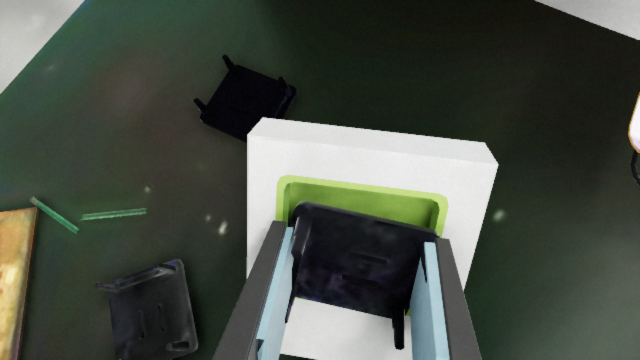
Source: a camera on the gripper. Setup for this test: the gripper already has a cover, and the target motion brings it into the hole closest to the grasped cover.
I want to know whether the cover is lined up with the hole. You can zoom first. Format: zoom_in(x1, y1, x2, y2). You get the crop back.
zoom_in(210, 80, 490, 360)
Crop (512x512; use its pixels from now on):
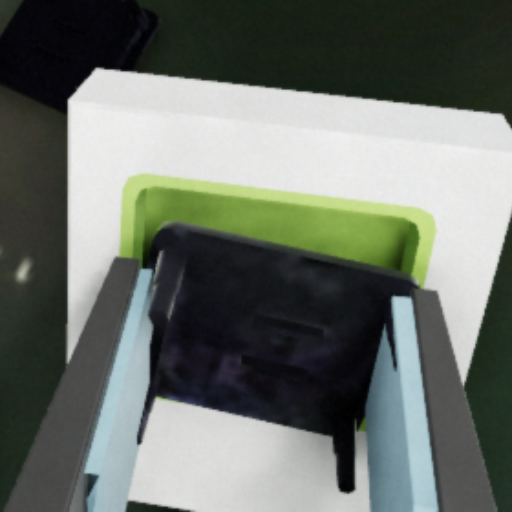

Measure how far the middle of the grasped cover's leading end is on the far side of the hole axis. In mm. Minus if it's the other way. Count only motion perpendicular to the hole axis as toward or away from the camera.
0.8

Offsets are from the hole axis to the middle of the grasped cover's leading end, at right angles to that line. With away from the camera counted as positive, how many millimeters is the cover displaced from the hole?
0.8 mm
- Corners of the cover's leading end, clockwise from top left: (158, 214), (425, 274), (353, 430), (125, 379)

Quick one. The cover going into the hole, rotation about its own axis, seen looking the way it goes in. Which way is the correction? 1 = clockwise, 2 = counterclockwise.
2

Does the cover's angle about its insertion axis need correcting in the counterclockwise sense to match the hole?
Yes.
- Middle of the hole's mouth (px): (263, 310)

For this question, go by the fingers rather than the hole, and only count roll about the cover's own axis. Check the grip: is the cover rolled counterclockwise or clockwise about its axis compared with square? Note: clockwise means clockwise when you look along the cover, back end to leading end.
Clockwise
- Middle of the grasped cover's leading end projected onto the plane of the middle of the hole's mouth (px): (265, 314)
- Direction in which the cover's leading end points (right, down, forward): [0.11, -0.54, 0.84]
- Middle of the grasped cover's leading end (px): (264, 331)
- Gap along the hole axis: 5.2 mm

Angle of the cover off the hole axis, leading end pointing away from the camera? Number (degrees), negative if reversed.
-8

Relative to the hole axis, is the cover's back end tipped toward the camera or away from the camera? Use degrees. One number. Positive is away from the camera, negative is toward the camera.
8

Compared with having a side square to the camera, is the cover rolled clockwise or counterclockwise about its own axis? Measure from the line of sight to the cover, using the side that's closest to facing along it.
Clockwise

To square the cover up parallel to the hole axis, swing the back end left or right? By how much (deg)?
Left, 1 degree
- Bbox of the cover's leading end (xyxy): [125, 214, 425, 430]
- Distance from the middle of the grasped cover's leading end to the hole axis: 1.0 mm
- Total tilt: 8 degrees
